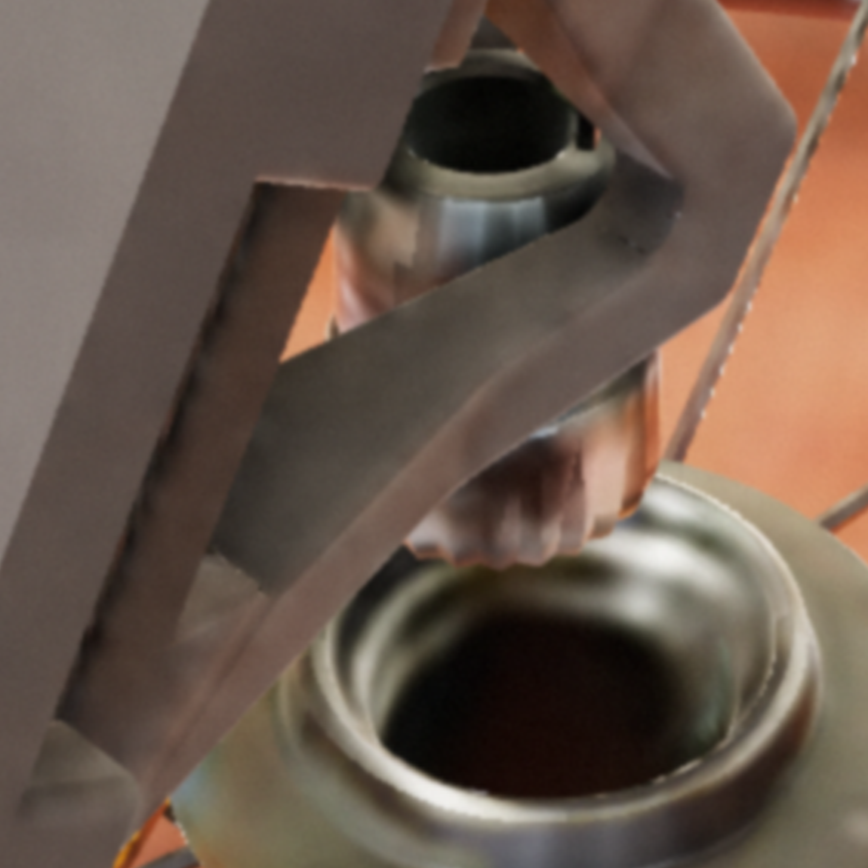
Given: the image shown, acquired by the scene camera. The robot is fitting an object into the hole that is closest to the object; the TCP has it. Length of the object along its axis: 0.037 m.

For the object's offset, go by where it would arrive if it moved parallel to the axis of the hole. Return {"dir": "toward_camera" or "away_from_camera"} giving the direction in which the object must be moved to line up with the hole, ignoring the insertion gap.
{"dir": "toward_camera"}
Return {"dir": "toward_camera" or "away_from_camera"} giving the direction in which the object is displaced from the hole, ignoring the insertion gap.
{"dir": "away_from_camera"}
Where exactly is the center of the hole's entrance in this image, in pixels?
(551, 623)
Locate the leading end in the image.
(495, 471)
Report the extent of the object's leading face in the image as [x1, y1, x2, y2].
[335, 370, 654, 580]
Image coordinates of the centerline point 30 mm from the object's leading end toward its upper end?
(488, 129)
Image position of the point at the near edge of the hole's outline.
(557, 794)
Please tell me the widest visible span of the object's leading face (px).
319 px
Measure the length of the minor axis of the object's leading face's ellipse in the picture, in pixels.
209 px
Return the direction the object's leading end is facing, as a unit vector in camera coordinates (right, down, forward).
[-0.04, 0.74, 0.67]
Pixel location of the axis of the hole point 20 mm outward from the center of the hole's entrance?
(548, 422)
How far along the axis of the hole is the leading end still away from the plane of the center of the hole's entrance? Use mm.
14 mm
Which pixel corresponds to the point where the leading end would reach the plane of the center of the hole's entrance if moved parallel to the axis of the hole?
(500, 613)
